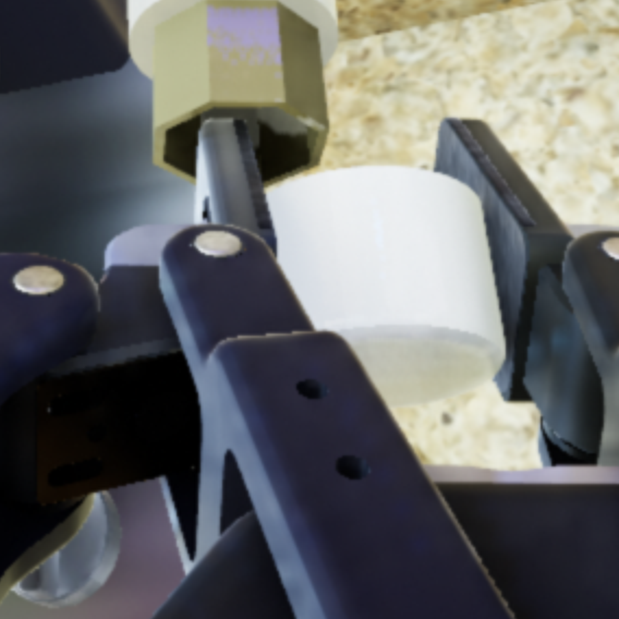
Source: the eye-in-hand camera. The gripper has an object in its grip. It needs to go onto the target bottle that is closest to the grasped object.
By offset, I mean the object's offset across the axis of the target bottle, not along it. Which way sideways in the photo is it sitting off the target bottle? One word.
right
